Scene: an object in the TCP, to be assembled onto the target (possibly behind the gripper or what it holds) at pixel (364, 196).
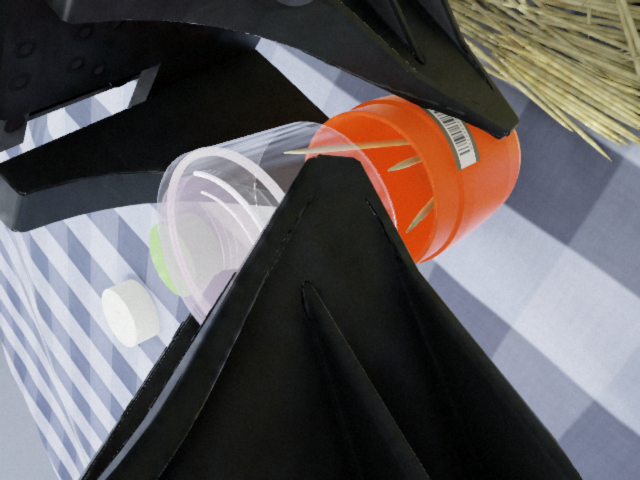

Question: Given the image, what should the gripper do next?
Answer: Move the object 3.1 mm toward the camera. Then push it straight on.
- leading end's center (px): [319, 217]
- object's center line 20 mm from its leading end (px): [260, 245]
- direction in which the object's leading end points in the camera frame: [0.67, -0.35, 0.66]
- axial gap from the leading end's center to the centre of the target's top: 14.7 mm
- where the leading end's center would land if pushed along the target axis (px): [356, 200]
